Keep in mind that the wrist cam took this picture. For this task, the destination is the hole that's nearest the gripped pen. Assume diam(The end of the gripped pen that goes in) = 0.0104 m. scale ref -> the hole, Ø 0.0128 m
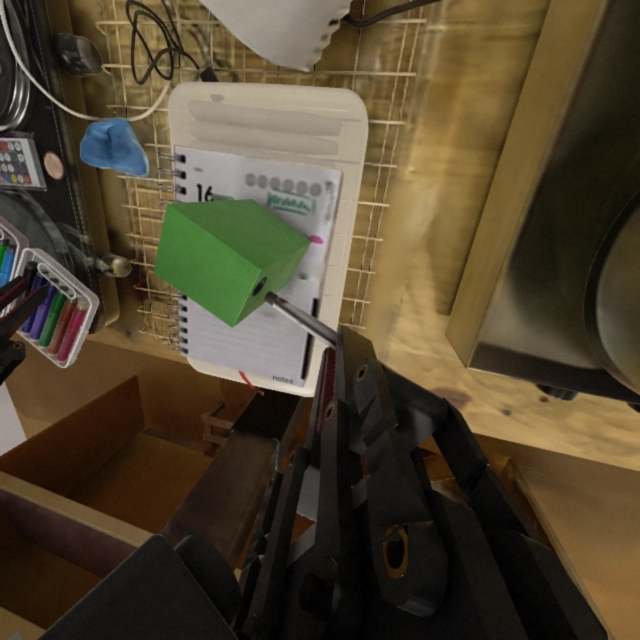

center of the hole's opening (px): (259, 286)
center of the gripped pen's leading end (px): (266, 295)
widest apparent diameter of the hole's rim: 21 px
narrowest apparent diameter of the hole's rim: 5 px
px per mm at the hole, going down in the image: 1.6
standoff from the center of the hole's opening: 5 mm
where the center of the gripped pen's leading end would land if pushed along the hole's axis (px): (259, 290)
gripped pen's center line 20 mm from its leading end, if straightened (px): (292, 313)
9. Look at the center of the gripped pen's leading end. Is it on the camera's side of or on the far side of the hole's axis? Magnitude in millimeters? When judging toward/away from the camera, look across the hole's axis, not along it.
Unclear from this view: somewhere between 3 mm to the camera's side and 8 mm to the far side. A closer look or another angle would help.
